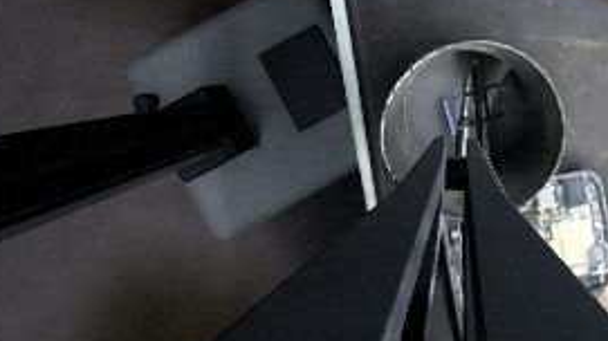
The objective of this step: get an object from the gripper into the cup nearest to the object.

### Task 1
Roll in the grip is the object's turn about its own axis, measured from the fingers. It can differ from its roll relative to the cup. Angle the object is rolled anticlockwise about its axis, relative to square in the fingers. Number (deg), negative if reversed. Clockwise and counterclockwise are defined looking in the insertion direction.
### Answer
-1
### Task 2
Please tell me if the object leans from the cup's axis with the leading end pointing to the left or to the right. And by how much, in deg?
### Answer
Hard to tell from this view: probably between 6° left and 28° right. A closer look or another angle would help.
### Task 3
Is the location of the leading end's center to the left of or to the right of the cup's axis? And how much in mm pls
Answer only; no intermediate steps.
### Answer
5.7 mm left
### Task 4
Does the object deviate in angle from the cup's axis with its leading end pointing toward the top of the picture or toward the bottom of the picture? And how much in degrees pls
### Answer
Can't tell exactly from this view: probably between 17° up and 16° down. A closer look or another angle would help.
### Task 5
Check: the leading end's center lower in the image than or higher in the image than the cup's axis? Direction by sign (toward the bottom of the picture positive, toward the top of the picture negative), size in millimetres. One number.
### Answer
11.7
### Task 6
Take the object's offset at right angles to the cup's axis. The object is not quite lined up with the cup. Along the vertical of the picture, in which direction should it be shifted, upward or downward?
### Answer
Upward
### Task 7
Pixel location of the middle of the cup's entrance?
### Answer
(473, 130)
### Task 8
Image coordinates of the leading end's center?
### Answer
(455, 170)
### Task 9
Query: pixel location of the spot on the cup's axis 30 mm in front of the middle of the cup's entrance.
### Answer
(481, 153)
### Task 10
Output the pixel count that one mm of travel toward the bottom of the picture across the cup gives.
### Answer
3.3
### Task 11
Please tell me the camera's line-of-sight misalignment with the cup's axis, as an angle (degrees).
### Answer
11
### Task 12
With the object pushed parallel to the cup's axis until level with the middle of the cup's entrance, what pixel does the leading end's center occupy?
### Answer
(455, 169)
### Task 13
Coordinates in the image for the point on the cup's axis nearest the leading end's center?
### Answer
(474, 131)
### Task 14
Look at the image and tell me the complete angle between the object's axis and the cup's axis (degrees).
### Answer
4
